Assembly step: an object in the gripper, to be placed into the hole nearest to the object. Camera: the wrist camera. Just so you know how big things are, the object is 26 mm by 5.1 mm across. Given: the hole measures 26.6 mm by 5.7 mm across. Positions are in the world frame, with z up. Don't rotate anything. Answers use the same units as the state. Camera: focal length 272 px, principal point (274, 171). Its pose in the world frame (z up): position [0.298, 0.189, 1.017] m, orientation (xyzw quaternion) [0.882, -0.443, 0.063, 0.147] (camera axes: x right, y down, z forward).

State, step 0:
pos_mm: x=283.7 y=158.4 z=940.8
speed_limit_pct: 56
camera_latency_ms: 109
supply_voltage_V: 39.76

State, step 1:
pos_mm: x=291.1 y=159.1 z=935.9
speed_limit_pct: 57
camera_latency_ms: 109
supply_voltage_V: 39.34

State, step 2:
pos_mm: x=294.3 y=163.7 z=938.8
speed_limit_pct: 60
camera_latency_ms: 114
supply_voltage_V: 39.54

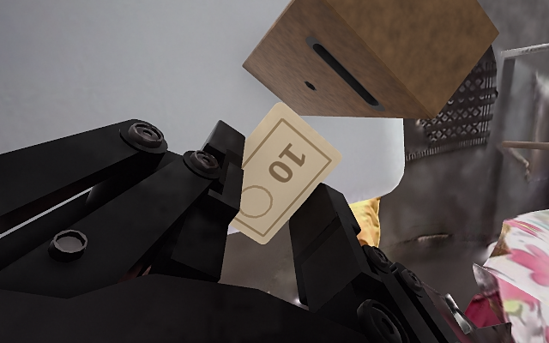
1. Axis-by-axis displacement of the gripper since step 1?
x=3.2 y=4.6 z=2.9

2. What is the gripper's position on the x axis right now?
294.3 mm

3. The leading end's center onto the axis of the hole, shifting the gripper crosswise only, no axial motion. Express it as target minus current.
x=0.0 y=0.6 z=-2.5

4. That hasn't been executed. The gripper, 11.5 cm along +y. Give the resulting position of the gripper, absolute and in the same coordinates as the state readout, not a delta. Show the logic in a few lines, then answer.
Now at x=294.3 y=163.7 z=938.8
Move by x=0.0 y=115.0 z=0.0
x: 294.3 + 0.0 = 294.3
y: 163.7 + 115.0 = 278.7
z: 938.8 + 0.0 = 938.8
So: x=294.3 y=278.7 z=938.8
